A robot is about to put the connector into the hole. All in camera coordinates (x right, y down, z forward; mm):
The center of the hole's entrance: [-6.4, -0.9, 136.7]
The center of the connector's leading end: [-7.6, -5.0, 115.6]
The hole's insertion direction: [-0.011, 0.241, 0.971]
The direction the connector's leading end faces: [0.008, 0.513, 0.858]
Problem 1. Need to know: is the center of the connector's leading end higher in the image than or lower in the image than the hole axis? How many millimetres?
Lower, 1.1 mm
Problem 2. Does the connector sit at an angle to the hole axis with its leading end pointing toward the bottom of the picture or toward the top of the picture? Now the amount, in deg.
Down, 16.9°
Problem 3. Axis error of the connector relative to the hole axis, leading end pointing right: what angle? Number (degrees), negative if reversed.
+1.1
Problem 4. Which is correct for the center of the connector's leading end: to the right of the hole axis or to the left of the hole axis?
Left
